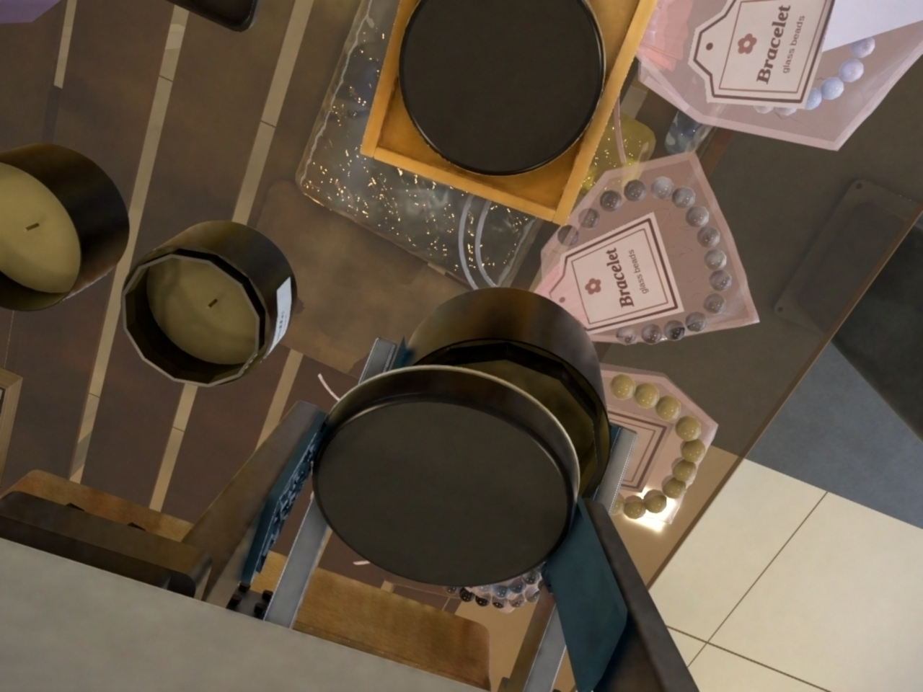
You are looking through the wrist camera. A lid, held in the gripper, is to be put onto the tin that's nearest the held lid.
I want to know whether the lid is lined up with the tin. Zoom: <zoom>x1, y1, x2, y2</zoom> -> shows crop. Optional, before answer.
<zoom>220, 220, 690, 690</zoom>
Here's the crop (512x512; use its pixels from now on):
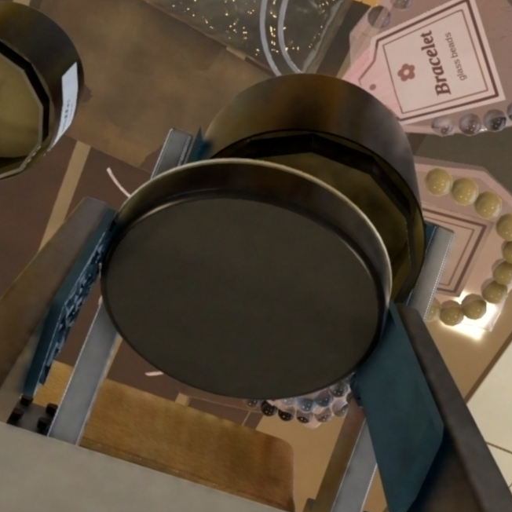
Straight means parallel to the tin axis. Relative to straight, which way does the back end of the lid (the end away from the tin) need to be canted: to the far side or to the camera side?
Camera side
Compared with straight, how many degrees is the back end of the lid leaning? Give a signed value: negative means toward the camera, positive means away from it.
+9°
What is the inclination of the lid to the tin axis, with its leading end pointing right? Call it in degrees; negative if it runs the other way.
1
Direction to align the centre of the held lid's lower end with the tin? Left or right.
right
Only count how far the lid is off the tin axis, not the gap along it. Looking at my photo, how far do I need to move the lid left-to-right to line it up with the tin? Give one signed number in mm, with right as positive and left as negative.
+11 mm
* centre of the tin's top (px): x=296, y=254
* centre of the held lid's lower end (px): x=246, y=275
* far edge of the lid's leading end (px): x=235, y=370
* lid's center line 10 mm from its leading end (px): x=240, y=305
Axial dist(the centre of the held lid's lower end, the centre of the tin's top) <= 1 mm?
no
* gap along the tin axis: 12 mm
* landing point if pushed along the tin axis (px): x=252, y=247
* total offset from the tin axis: 11 mm
